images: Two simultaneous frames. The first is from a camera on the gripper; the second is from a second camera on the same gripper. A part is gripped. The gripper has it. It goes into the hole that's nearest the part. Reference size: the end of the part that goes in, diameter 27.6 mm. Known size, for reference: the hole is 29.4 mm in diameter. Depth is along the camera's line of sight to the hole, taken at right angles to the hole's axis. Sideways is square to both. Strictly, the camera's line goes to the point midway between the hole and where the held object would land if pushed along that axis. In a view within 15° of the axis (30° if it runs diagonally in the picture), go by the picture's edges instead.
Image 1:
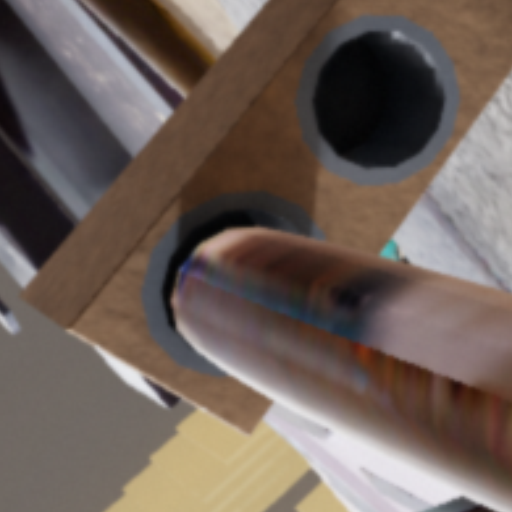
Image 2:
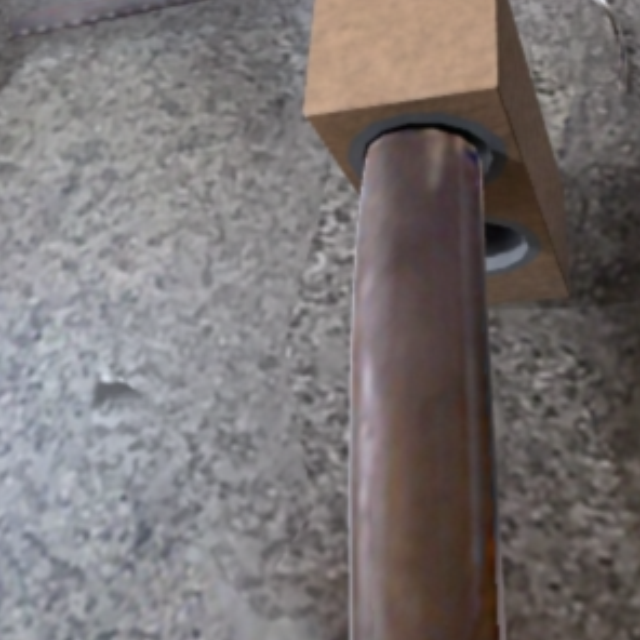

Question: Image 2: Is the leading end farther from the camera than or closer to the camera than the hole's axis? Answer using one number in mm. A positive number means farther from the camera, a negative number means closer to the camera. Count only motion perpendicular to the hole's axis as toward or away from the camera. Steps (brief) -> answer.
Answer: Image 2: leading end at [422, 158], hole at [427, 159]
Image 1: leading end at [240, 292], hole at [241, 283]
Let g be the gap along the axis, d the offset away from image 2's camera, and s the offset to the right in image 2
s ≈ -1.0 mm
In image 2 it looks 0.0 mm out along the axis: 0.84 g + 0.54 d = 0.0
In image 1 it looks 1.6 mm across the axis (down is positive): -0.9 d - 0.44 s = 1.6
Solving: g = 0.8 mm, d = -1.3 mm
Answer: -1.3

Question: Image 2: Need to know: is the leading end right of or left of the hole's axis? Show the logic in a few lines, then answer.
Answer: Leading end at [422, 158], hole at [427, 159]
Gap along the axis ≈ 0.8 mm
Pushed straight in, it lands at [423, 155]
Its miss has a component of 4.3 px left
Scale that way ≈ 4.46 px/mm
Offset = 4.3 / 4.46 = 1.0 mm
Answer: Left

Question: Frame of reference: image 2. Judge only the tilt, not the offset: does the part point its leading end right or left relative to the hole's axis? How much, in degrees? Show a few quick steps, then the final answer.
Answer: Leading end at [422, 158]
50 mm back along its center line: [420, 374]
If it were straight, that would be at [417, 373]
The difference has a component of 2.4 px right
At about 5.09 px/mm, that's 2.4 / 5.09 = 0.5 mm
Its back end leans asin(0.5 / 50) = 1° that way, so its leading end points left
Answer: 1° left

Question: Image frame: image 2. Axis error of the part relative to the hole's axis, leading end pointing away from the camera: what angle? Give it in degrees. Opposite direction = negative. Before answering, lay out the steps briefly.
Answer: If it were straight, the part would be seen about 58° from end-on
It's seen about 58° from end-on
Its back end leans 58 - 58 = 0°
Answer: 0

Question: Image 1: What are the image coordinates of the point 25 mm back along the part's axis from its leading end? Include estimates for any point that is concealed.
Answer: [291, 313]

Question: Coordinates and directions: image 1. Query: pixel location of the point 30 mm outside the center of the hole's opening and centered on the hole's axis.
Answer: [303, 309]

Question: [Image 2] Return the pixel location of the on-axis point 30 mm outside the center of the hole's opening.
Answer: [424, 280]

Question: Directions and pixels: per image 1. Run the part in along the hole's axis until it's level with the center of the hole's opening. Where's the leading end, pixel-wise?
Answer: [238, 291]

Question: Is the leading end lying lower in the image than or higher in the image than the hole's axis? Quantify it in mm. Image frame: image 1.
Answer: 1.6 mm lower

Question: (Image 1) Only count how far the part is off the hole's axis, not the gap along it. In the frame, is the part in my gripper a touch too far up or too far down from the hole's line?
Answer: down
